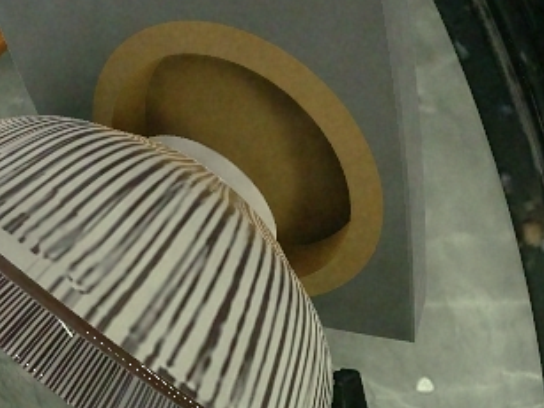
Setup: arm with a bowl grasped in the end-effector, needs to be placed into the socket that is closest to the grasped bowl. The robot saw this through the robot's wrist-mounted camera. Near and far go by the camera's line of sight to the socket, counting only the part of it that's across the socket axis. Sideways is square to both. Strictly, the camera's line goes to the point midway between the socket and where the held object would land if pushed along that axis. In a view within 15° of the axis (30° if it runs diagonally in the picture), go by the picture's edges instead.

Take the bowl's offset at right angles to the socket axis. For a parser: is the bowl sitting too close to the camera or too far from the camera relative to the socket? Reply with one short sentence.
It is too far from the camera.
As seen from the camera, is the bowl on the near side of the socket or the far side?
far
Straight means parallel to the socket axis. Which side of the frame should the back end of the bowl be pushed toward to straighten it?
Left
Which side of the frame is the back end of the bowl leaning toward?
Right
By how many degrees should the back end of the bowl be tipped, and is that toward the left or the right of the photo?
2.0°, toward the left.
